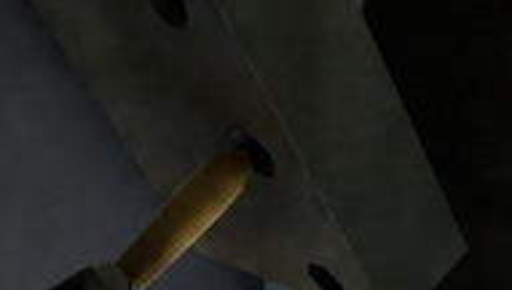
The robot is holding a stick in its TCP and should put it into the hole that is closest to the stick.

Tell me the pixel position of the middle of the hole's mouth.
[253, 154]

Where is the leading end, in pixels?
[243, 154]

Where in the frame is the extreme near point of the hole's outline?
[262, 146]

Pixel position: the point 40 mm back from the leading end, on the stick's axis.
[150, 253]

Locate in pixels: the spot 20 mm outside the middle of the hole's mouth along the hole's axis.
[204, 199]

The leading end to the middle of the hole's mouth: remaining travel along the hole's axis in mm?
2.1 mm

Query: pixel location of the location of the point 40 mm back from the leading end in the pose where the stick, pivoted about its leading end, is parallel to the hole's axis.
[142, 246]

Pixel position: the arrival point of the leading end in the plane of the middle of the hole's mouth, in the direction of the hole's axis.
[248, 150]

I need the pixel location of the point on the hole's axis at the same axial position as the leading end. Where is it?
[248, 159]

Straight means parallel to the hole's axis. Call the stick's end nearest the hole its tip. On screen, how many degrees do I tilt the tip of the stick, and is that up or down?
4°, down

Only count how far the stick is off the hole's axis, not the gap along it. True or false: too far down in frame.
False

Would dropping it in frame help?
Yes
